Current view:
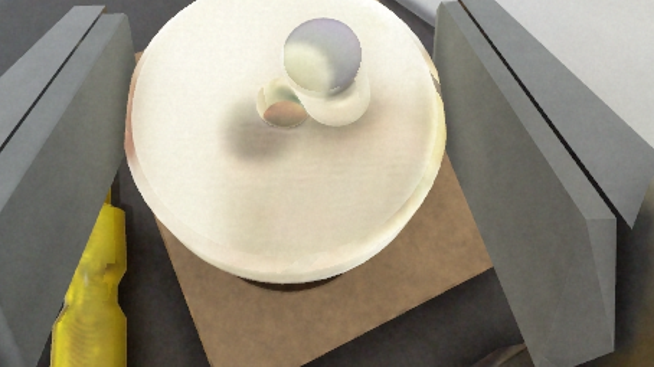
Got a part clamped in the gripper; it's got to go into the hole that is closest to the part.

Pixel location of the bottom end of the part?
[286, 137]

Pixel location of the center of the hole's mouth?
[287, 197]

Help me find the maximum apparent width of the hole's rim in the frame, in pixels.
182 px

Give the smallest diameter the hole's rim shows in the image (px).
176 px

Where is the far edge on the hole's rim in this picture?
[296, 114]

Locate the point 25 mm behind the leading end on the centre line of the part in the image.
[281, 50]

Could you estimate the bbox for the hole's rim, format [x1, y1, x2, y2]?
[196, 114, 378, 291]

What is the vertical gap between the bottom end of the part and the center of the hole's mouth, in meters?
0.053 m

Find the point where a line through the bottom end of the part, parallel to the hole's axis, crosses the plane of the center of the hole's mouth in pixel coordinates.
[278, 226]

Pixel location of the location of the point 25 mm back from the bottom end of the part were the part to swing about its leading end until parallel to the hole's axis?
[294, 47]

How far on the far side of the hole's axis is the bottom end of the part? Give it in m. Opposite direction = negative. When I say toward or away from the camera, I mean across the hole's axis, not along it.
-0.007

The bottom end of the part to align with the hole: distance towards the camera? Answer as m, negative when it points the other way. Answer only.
-0.007

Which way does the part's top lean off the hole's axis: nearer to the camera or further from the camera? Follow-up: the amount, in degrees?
nearer, 1°

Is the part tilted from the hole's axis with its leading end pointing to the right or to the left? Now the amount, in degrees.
right, 3°
